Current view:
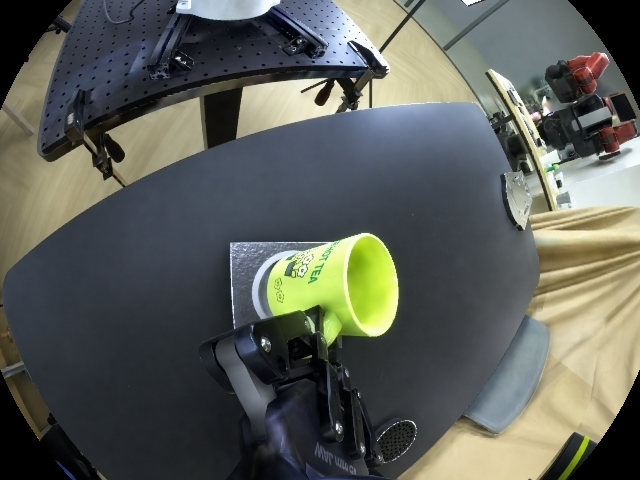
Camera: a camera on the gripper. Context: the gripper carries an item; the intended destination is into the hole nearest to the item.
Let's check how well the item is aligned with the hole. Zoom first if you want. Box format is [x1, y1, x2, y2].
[210, 180, 400, 370]
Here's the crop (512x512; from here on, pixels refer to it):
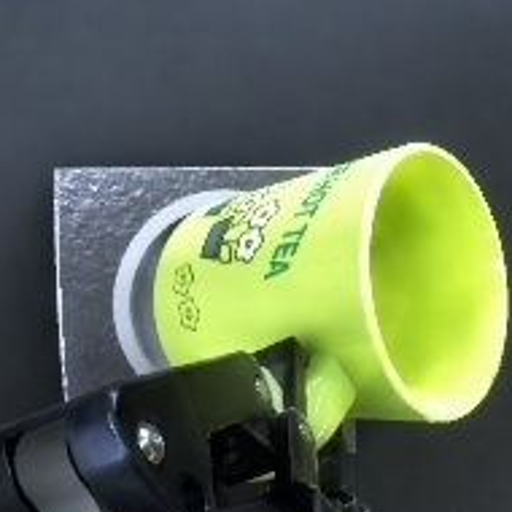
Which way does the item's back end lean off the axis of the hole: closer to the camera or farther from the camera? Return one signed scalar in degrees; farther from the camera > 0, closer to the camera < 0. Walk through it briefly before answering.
Leading end at [238, 304]
50 mm back along its center line: [334, 294]
If it were straight, that would be at [281, 314]
The difference has a component of 53.1 px farther from the camera
At about 2.75 px/mm, that's 53.1 / 2.75 = 19.3 mm
Its back end leans asin(19.3 / 50) = 23° that way, so its leading end points closer to the camera
=> 23
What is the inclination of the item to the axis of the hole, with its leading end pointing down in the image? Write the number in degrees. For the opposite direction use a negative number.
13
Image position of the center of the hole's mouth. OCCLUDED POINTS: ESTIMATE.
[228, 304]
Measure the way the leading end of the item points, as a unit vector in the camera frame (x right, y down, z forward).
[-0.73, 0.22, 0.65]
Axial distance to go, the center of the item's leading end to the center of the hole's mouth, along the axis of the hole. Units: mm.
Unclear at this size: about 15 to 43 mm. A closer look would settle it.
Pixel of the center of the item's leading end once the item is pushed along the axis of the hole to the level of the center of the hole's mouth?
[226, 301]
